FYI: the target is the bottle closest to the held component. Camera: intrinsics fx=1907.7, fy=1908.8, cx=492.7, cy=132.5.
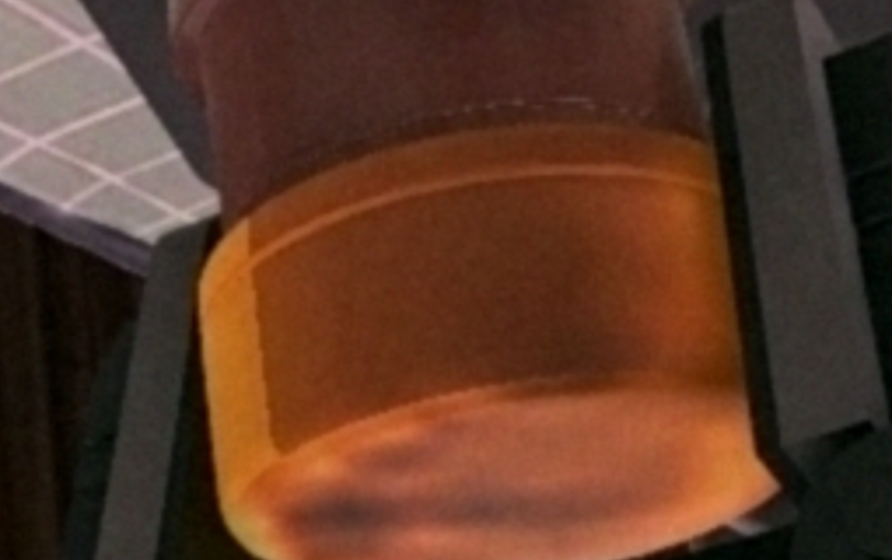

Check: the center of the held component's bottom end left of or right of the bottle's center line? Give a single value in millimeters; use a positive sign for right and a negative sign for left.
+1
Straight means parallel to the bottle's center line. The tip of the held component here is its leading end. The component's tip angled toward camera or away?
away
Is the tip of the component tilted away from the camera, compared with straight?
Yes
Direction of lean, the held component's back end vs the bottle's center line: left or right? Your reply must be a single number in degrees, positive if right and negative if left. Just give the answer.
-2
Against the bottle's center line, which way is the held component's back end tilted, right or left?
Left
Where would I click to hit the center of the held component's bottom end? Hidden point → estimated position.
(490, 269)
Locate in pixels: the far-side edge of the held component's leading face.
(510, 376)
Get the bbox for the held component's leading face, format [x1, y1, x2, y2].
[199, 121, 776, 385]
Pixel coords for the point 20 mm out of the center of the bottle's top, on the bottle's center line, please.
(527, 499)
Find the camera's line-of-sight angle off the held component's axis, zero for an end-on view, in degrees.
65°
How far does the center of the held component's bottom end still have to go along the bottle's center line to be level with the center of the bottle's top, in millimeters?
4 mm
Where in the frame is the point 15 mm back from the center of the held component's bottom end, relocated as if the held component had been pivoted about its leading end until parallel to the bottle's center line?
(532, 480)
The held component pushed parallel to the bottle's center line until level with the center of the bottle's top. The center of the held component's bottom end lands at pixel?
(480, 218)
